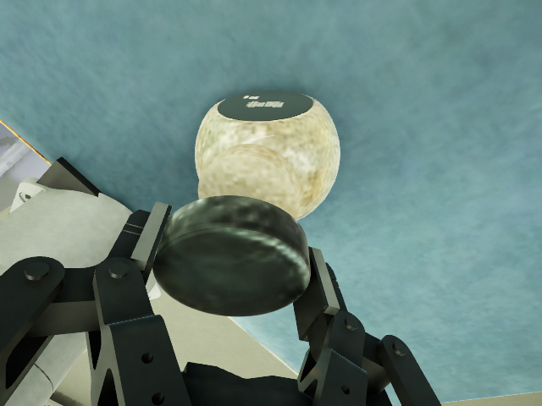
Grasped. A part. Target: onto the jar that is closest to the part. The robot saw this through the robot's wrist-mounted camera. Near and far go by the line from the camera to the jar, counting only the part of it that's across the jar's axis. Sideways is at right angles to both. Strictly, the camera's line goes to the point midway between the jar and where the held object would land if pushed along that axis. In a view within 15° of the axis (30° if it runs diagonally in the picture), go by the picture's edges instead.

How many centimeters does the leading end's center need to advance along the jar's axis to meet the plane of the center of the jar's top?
3.12 cm
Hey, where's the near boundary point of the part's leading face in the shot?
(259, 198)
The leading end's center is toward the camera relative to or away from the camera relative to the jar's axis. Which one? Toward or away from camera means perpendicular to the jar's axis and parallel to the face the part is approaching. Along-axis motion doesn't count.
away
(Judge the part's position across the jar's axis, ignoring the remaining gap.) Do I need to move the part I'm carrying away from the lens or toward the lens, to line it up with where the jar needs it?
I need to move it toward the lens.
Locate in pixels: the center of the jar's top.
(247, 201)
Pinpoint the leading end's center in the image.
(235, 248)
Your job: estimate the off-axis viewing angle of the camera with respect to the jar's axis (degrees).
38°
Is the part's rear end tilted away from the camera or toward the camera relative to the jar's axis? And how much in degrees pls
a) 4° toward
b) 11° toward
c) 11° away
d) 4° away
d
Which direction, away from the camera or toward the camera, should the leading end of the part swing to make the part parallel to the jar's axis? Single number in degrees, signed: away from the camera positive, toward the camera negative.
4
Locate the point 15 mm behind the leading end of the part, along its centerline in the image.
(232, 277)
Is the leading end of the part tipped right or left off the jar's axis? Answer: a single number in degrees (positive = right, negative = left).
-13
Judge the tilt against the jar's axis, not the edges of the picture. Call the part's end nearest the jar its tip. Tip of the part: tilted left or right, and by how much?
Left by 13°
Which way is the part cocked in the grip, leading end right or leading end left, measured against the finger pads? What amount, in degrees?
0°
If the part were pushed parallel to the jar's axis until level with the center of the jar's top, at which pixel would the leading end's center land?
(252, 208)
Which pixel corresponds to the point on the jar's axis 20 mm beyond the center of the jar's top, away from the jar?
(236, 225)
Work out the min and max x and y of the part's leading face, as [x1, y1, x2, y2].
[162, 195, 307, 287]
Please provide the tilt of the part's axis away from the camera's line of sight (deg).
52°
